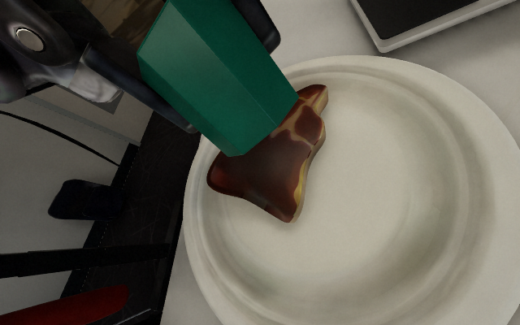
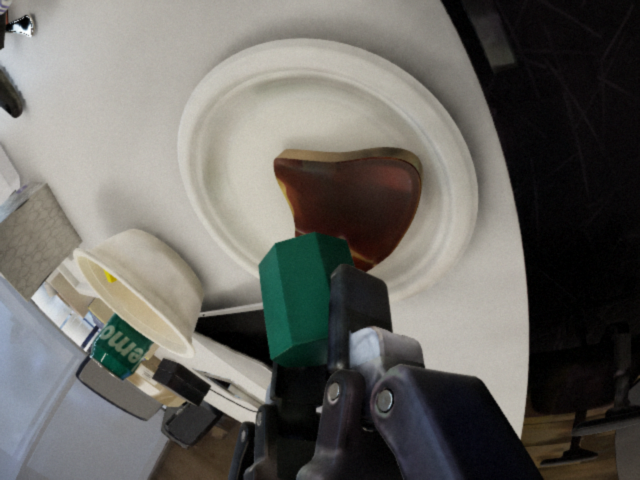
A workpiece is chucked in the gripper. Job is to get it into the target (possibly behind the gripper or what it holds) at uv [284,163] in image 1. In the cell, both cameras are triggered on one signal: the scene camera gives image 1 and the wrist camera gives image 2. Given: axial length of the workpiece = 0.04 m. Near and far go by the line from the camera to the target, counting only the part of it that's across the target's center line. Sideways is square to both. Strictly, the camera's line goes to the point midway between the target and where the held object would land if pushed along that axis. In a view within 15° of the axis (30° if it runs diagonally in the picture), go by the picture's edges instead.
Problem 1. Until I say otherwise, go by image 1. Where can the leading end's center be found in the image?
x=260, y=124
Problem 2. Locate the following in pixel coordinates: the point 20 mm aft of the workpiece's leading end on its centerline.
x=226, y=86
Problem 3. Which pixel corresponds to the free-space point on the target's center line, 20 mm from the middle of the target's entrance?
x=269, y=146
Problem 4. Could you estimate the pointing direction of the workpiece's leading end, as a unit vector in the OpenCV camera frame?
[0.66, 0.64, 0.38]
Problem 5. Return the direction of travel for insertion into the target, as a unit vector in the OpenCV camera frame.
[0.44, 0.37, 0.82]
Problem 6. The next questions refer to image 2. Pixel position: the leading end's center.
x=305, y=261
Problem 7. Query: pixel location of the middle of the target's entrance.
x=307, y=212
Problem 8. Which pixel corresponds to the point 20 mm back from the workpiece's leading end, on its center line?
x=315, y=303
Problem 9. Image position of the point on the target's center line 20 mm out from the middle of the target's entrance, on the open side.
x=290, y=240
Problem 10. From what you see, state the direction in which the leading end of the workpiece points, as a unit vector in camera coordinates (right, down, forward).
[-0.21, -0.79, 0.58]
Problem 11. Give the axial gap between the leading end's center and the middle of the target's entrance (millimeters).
23.2
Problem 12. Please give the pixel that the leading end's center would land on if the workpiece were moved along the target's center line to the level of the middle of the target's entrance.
x=323, y=226
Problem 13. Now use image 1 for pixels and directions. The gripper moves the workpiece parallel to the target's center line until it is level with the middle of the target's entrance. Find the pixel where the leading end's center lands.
x=279, y=147
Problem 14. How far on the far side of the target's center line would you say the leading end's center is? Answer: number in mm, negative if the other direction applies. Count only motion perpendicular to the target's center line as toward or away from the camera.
+9.8
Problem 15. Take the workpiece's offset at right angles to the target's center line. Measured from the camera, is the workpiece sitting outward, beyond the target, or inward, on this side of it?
Outward
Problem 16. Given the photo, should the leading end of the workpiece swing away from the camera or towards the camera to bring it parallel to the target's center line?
Away
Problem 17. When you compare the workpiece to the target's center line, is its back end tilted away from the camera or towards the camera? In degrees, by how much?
32 degrees away
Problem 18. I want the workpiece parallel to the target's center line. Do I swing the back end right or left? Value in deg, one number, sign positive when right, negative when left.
+3
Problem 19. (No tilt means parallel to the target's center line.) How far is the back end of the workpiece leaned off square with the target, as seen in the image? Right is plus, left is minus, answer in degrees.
-3°
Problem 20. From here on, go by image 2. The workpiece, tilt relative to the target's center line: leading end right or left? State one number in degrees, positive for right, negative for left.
-32
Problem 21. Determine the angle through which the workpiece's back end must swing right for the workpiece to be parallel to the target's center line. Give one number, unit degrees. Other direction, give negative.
-32
